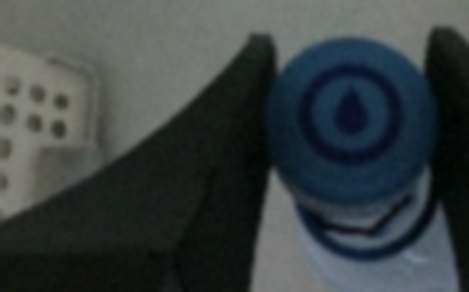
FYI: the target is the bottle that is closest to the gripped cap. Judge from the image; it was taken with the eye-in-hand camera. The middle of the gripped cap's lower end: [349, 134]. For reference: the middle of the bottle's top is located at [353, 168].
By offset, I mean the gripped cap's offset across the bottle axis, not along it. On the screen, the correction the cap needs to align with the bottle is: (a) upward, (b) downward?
(b) downward

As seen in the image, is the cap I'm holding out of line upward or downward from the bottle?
upward

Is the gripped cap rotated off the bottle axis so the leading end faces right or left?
left

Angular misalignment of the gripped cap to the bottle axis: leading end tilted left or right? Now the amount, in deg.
left, 13 degrees

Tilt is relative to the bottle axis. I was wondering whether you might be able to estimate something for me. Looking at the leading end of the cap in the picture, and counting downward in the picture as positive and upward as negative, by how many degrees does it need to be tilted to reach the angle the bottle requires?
-4°

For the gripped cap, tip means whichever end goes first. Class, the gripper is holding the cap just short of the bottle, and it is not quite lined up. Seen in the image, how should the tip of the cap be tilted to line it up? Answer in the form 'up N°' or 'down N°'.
up 4°
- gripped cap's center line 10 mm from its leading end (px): [350, 118]

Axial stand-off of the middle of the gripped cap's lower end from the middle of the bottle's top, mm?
Unclear when looking along the axis: about 0 to 8 mm. A look from the side would settle it.
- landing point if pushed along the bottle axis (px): [354, 139]
